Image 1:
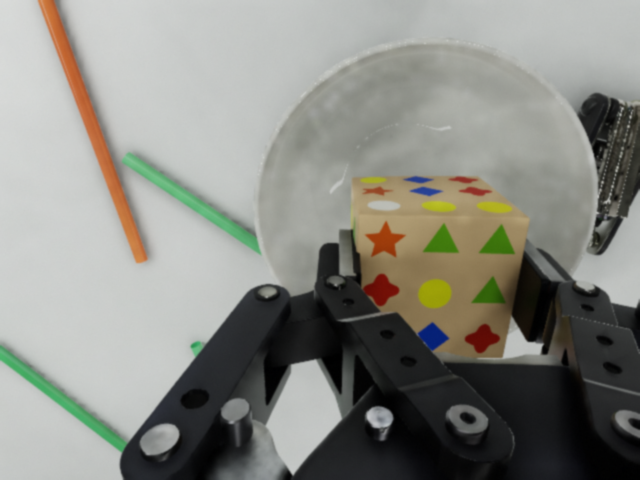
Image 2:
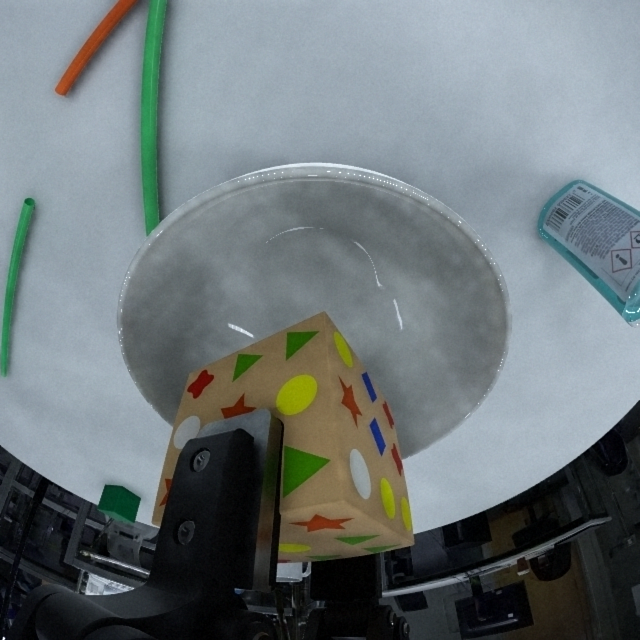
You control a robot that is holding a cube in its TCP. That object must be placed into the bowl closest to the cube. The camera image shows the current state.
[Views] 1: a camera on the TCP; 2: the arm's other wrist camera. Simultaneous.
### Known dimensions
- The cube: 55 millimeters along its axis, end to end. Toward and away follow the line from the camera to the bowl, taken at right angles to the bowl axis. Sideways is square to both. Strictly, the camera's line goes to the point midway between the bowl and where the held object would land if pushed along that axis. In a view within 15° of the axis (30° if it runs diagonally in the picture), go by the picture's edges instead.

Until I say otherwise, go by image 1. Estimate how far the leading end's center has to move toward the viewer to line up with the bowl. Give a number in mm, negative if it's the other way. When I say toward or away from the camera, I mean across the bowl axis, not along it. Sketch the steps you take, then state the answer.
Image 1: leading end at (410, 234), bowl at (420, 221)
Image 2: leading end at (295, 391), bowl at (312, 385)
Let g be the gap along the axis, d the offset away from image 1's camera, and s the offset to the right in image 1
s ≈ -6.1 mm
In image 1 it looks 3.5 mm out along the axis: 0.38 g + 0.92 d + 0.04 s = 3.5
In image 2 it looks 2.2 mm out along the axis: 0.76 g + 0.52 d + 0.38 s = 2.2
Solving: g = 4.4 mm, d = 2.2 mm
Final answer: +2.2
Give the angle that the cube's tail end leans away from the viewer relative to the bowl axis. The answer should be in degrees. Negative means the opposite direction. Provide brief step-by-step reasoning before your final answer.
If it were straight, the cube would be seen about 23° from end-on
It's seen about 23° from end-on
Its tail end leans 23 - 23 = 0°
Final answer: 0
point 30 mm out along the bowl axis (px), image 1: (432, 247)
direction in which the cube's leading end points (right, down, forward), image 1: [0.05, -0.37, 0.93]
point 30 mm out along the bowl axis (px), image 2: (311, 458)
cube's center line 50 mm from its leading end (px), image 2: (291, 530)
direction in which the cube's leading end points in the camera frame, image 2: [-0.03, -0.61, 0.79]
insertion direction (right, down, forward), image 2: [0.00, -0.62, 0.79]
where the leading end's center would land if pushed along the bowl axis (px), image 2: (295, 382)
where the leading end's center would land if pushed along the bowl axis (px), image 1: (409, 230)
